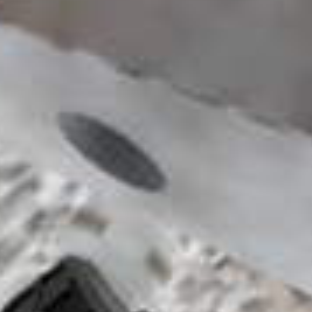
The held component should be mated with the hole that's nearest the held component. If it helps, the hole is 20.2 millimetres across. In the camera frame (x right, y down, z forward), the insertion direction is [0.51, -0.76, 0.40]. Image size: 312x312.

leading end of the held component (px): (138, 218)
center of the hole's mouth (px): (110, 153)
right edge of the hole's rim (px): (164, 189)
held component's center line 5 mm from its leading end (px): (121, 245)
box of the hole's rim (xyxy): [56, 111, 166, 192]
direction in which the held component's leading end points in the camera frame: [0.50, -0.77, 0.39]
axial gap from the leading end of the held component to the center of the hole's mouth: 5.6 mm
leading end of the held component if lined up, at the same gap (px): (90, 182)
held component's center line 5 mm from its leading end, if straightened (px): (121, 245)
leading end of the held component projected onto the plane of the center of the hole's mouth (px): (157, 189)
